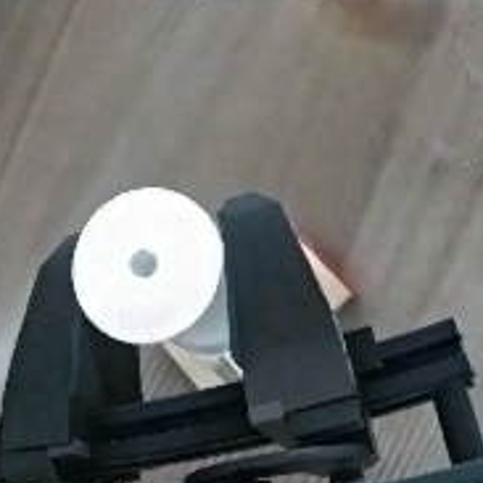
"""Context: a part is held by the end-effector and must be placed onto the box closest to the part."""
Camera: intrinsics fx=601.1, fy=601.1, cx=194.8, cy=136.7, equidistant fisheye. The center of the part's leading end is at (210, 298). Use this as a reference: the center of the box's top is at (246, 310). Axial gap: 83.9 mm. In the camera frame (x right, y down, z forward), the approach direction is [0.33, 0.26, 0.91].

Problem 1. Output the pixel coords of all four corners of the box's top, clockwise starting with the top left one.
(145, 326), (272, 204), (355, 290), (219, 414)

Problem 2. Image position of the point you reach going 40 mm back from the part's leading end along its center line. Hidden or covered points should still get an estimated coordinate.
(159, 272)

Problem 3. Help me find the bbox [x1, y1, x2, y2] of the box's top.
[145, 204, 355, 414]

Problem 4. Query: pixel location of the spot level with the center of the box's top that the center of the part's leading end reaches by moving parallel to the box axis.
(276, 300)

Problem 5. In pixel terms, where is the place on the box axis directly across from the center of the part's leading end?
(167, 312)

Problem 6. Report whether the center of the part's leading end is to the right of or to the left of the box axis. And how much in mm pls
right, 12.2 mm

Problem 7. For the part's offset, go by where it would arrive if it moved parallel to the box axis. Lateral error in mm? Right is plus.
12.2 mm

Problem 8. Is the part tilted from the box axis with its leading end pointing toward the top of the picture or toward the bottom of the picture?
down

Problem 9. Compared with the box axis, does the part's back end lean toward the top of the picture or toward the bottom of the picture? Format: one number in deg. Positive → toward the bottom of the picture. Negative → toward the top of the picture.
-6.5

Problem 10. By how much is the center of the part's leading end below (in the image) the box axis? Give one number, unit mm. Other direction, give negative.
-3.8
